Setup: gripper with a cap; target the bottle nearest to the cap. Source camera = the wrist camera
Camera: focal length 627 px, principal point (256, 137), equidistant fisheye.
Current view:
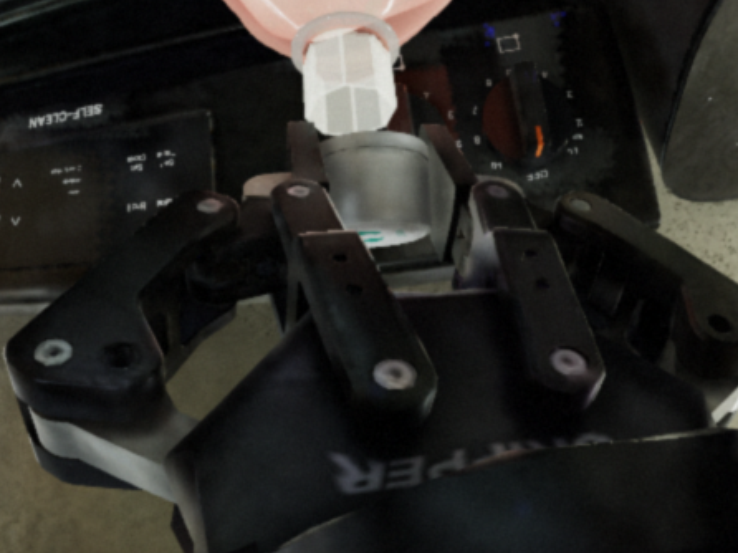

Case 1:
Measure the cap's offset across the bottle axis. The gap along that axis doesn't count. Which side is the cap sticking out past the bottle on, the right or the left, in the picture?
right

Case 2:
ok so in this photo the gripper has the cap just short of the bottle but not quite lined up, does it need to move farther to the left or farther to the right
farther to the left

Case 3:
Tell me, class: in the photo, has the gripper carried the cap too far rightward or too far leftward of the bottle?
It has carried it too far rightward.

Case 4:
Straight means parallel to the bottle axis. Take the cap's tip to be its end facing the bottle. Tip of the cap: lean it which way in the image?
Left

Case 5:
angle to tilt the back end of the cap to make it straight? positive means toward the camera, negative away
+11.2°

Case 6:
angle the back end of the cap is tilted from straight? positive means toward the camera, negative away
-11.2°
